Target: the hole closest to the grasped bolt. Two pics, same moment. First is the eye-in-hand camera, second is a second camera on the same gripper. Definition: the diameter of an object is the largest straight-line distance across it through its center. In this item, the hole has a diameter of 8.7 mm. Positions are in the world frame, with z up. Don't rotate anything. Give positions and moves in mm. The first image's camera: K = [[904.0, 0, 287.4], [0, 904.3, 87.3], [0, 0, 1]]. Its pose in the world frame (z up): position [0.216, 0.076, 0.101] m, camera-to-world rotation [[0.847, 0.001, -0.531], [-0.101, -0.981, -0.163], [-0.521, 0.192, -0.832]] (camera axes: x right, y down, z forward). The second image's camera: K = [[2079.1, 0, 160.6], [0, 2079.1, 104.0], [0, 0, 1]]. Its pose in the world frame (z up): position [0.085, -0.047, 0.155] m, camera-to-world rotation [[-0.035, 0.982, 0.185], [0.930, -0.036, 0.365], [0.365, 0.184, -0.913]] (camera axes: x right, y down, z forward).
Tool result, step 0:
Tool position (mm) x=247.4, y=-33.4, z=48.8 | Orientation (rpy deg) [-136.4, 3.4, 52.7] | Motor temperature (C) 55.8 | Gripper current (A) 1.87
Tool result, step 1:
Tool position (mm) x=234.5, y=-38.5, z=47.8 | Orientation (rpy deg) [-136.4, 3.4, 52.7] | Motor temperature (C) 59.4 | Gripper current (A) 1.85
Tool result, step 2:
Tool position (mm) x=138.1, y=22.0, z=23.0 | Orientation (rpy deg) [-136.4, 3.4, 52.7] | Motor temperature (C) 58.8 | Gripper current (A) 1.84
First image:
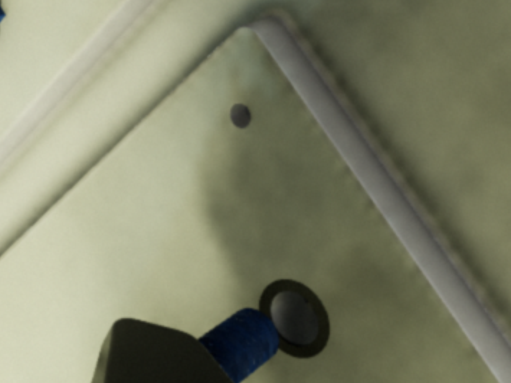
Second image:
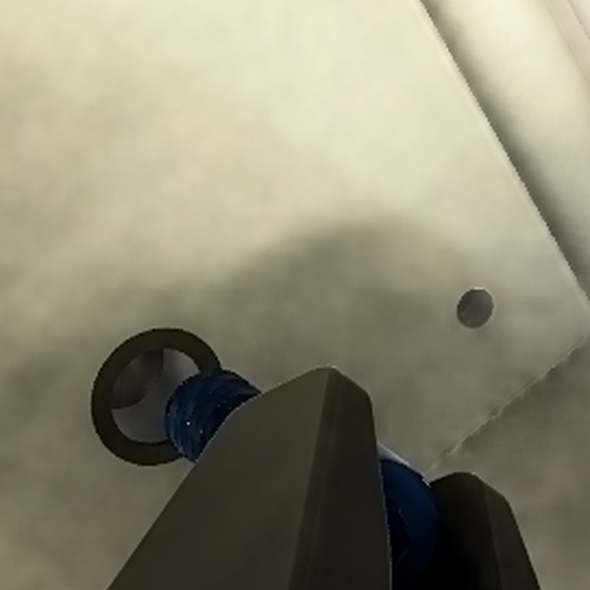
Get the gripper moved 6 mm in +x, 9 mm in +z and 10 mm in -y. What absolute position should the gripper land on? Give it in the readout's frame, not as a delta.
x=144.1, y=12.0, z=32.0
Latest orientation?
[-136.4, 3.4, 52.7]
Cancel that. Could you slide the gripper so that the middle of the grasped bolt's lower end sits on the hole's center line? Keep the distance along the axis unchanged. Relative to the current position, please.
x=1.3, y=-1.1, z=0.0
